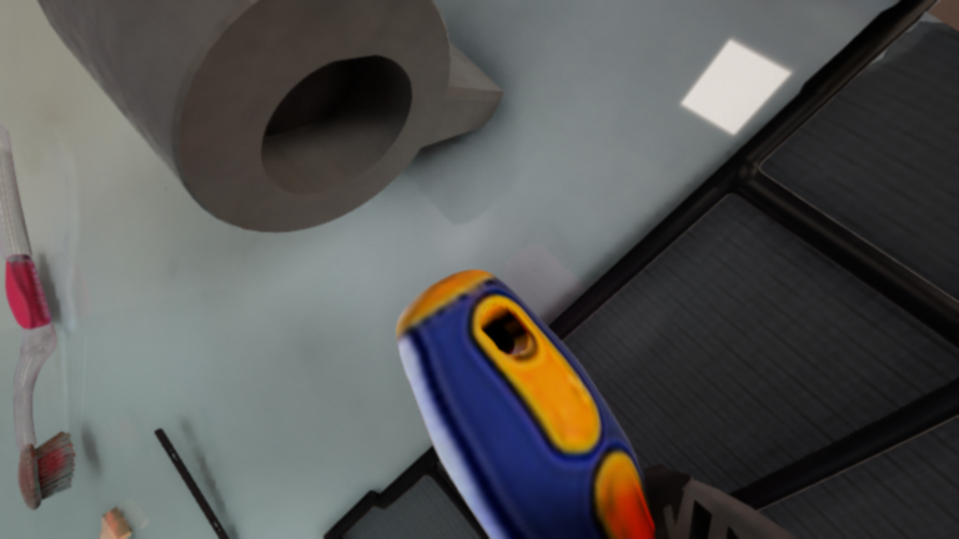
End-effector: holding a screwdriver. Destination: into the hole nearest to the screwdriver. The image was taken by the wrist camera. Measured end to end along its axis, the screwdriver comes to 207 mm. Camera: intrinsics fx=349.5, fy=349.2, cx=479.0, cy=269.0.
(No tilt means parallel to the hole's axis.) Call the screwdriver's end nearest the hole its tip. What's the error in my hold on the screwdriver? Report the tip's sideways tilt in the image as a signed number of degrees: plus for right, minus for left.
11°

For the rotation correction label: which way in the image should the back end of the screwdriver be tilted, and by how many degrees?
Right, 11°

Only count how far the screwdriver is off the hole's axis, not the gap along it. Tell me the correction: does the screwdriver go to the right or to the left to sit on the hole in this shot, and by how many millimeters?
To the right, 7.7 millimeters

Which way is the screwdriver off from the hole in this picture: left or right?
left

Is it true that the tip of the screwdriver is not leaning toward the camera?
No

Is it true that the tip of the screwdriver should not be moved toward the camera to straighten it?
Yes

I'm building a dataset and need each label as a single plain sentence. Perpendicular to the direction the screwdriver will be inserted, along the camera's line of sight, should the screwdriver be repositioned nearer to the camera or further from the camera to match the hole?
It should be repositioned nearer to the camera.
